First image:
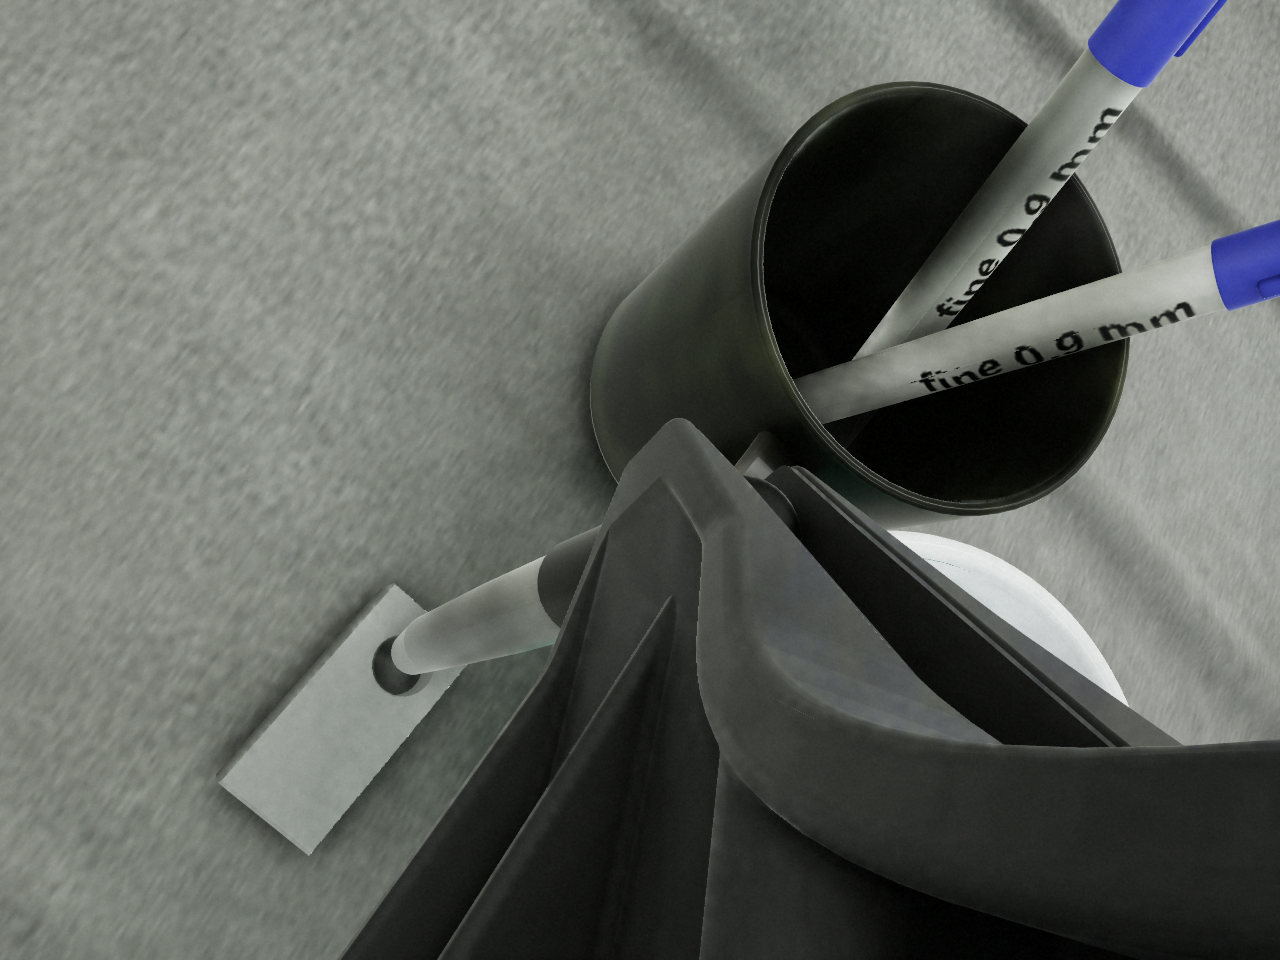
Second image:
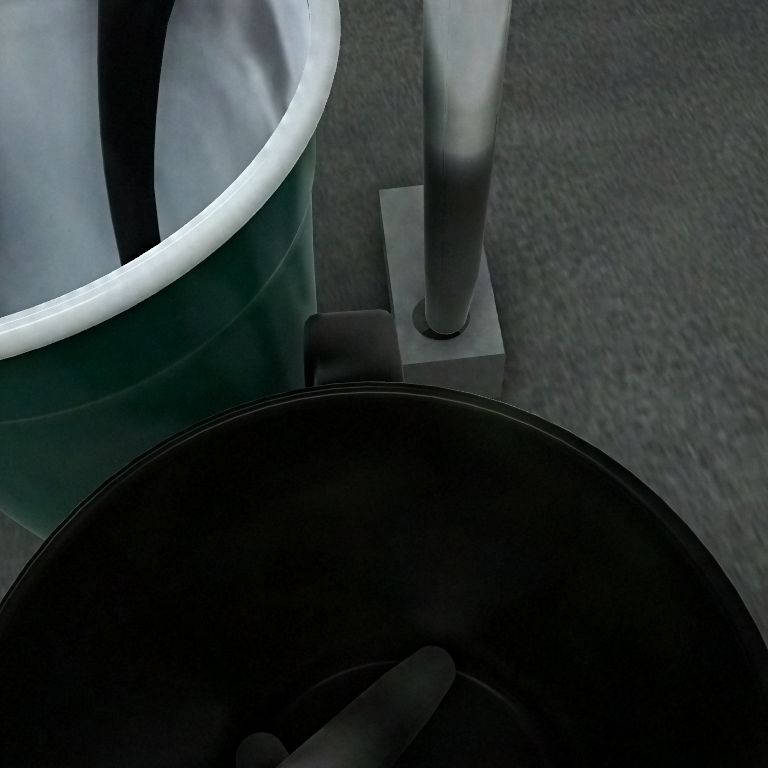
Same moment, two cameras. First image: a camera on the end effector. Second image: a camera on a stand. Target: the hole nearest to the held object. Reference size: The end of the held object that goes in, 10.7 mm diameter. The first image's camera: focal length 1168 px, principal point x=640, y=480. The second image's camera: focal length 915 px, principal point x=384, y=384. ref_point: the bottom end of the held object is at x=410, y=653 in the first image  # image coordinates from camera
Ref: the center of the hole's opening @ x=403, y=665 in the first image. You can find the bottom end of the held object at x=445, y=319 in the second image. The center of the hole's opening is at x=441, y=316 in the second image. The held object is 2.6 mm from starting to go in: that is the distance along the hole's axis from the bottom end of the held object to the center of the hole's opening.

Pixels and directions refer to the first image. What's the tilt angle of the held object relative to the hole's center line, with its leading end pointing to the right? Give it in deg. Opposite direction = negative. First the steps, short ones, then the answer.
Leading end at x=410, y=653
50 mm back along its center line: x=473, y=620
If it were straight, that would be at x=460, y=650
The difference has a component of 12.1 px to the right
At about 5.56 px/mm, that's 12.1 / 5.56 = 2.2 mm
Its tail end leans asin(2.2 / 50) = 3° that way, so its leading end points to the left
Final answer: -3
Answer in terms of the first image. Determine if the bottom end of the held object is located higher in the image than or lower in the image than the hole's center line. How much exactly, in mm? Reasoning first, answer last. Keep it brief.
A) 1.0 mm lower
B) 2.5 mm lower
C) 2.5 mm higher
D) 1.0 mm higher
Leading end at x=410, y=653, hole at x=403, y=665
Gap along the axis ≈ 2.6 mm
Pushed straight in, it lands at x=408, y=653
Its miss has a component of 11.4 px toward the top of the picture
Scale that way ≈ 4.65 px/mm
Offset = 11.4 / 4.65 = 2.5 mm
Final answer: C
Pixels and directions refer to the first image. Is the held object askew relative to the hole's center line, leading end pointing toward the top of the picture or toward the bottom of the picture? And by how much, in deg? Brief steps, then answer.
Leading end at x=410, y=653
50 mm back along its center line: x=473, y=620
If it were straight, that would be at x=460, y=650
The difference has a component of 29.9 px toward the top of the picture
At about 5.68 px/mm, that's 29.9 / 5.68 = 5.3 mm
Its tail end leans asin(5.3 / 50) = 6° that way, so its leading end points toward the bottom of the picture
Final answer: 6° down
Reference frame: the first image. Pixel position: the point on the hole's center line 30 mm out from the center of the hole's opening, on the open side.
x=429, y=664
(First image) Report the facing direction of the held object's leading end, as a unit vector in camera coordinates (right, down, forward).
[-0.40, 0.25, 0.88]
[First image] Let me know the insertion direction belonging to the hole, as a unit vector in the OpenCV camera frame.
[-0.36, 0.15, 0.92]
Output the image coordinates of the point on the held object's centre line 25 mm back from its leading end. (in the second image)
x=452, y=261
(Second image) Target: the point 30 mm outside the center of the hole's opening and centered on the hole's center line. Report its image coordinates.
x=441, y=234
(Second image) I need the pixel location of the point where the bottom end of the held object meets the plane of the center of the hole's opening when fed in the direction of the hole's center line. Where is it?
x=445, y=325
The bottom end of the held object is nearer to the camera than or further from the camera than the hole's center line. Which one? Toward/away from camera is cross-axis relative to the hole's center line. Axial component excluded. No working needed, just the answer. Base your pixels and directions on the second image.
nearer
